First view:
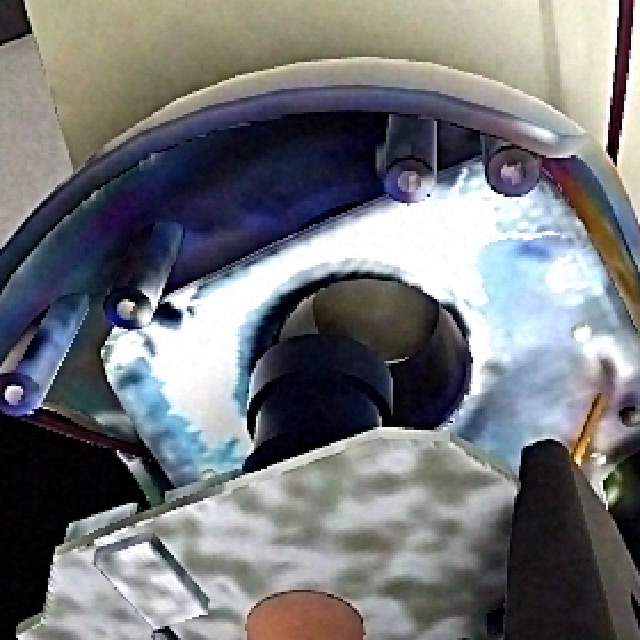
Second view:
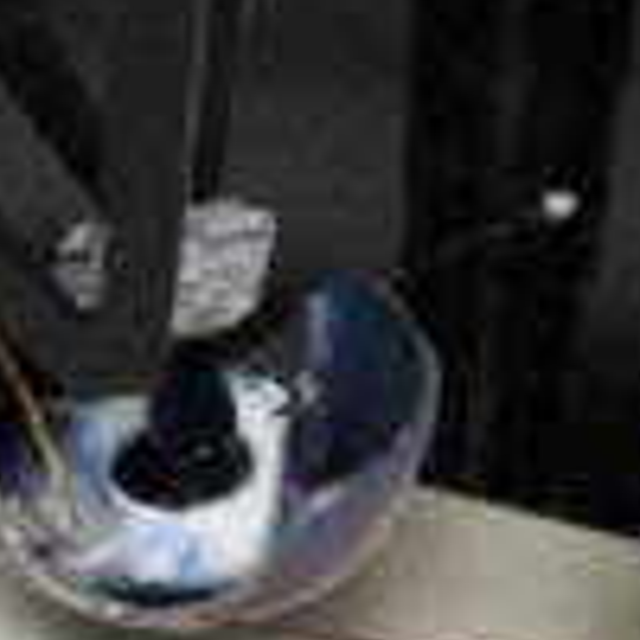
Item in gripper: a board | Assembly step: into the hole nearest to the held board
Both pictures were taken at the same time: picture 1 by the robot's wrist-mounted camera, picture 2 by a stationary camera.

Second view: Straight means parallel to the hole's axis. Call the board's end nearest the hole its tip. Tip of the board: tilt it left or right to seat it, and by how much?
Left by 9°

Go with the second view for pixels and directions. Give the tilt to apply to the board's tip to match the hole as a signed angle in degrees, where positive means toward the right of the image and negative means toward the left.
-9°

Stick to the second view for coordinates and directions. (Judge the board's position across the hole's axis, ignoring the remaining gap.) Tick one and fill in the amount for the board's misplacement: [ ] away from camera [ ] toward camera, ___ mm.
Away from camera, 3.5 mm

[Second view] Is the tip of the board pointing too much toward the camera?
Yes

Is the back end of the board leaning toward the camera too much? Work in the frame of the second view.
No

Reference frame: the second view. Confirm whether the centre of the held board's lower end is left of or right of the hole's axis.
right

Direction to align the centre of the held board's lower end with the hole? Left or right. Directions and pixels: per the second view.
left
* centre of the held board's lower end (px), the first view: (322, 384)
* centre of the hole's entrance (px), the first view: (370, 369)
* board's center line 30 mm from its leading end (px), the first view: (307, 600)
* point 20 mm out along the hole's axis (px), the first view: (361, 472)
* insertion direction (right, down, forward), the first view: [0.05, -0.42, 0.90]
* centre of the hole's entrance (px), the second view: (174, 465)
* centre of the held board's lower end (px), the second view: (195, 429)
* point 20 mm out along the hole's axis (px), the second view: (167, 373)
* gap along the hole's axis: 5.2 mm
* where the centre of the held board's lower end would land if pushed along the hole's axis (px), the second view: (197, 452)
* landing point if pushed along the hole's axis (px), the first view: (325, 360)

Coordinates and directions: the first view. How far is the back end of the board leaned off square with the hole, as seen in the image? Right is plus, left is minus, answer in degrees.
3°

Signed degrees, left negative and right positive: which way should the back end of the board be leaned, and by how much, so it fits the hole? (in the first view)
-3°

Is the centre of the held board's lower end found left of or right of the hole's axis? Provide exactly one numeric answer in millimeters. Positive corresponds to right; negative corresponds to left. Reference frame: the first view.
-5.4

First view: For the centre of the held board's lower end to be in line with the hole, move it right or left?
right
